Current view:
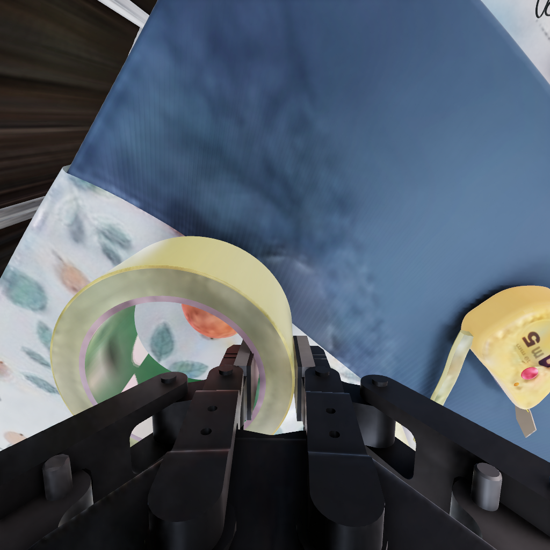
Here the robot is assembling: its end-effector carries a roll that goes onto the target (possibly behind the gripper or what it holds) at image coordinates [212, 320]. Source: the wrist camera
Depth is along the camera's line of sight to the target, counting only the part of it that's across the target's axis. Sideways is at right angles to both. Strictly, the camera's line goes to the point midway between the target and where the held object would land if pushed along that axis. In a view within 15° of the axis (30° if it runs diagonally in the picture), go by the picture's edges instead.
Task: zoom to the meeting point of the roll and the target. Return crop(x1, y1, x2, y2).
crop(90, 190, 350, 450)
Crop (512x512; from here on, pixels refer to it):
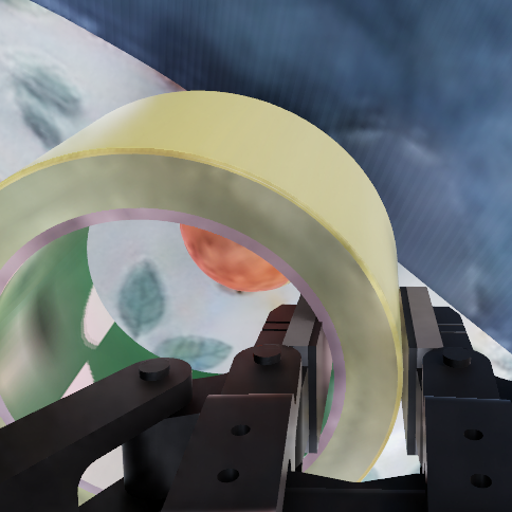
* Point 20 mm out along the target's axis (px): (225, 298)
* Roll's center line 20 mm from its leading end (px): (197, 306)
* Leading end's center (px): (216, 267)
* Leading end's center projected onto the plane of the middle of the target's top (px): (221, 254)
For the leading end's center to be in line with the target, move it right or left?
Right
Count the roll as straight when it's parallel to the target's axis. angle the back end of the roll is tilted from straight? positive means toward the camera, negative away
+5°
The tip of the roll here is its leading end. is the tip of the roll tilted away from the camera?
yes
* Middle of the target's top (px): (240, 257)
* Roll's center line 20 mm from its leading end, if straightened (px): (197, 311)
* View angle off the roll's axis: 33°
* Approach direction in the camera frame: [0.03, -0.43, 0.90]
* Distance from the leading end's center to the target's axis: 6 mm
